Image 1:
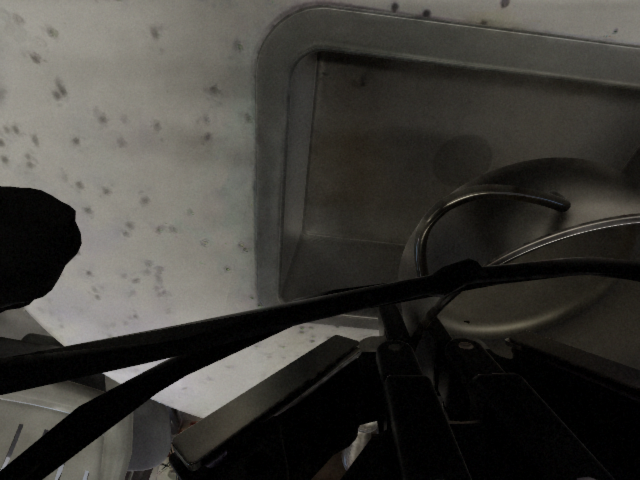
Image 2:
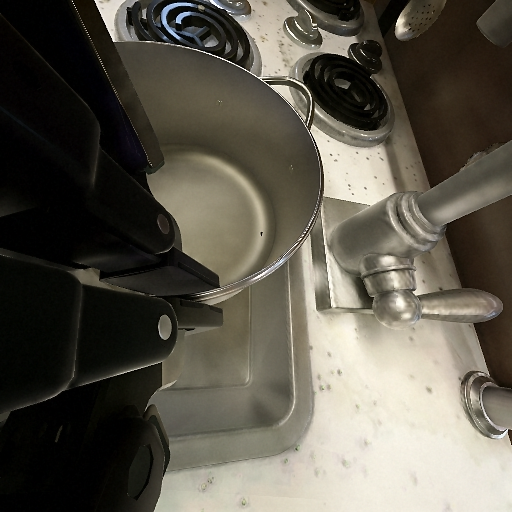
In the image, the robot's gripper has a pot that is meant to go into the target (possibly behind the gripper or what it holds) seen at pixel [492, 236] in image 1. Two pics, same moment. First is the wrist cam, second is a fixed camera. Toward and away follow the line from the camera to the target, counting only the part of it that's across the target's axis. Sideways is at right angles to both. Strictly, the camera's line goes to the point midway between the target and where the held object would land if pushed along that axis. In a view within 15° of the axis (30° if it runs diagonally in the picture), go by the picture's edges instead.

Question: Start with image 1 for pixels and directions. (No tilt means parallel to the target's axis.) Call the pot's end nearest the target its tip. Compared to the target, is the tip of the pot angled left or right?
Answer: Left.

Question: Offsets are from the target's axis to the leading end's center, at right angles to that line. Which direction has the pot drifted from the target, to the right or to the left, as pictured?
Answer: It has drifted to the right.

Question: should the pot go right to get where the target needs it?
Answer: no

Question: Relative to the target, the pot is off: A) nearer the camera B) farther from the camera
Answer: B

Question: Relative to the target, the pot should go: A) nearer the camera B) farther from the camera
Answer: A

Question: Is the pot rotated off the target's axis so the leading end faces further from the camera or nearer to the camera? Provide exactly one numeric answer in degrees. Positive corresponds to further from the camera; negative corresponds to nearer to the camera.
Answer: 2

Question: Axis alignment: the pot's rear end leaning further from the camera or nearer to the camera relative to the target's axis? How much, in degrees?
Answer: Nearer, 2°
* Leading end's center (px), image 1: (509, 256)
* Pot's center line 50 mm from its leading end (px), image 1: (559, 332)
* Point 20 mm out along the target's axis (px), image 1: (505, 261)
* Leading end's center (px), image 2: (186, 219)
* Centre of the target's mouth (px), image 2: (178, 235)
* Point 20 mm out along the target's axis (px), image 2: (177, 222)
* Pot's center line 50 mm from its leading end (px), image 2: (178, 162)
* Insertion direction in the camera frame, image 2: [-0.28, 0.33, 0.90]
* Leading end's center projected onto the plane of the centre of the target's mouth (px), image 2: (186, 226)
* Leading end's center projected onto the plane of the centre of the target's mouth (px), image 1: (503, 243)

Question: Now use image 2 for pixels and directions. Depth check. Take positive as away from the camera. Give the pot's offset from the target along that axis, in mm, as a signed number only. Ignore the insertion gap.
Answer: +6.9

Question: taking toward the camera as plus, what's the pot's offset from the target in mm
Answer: -6.9 mm
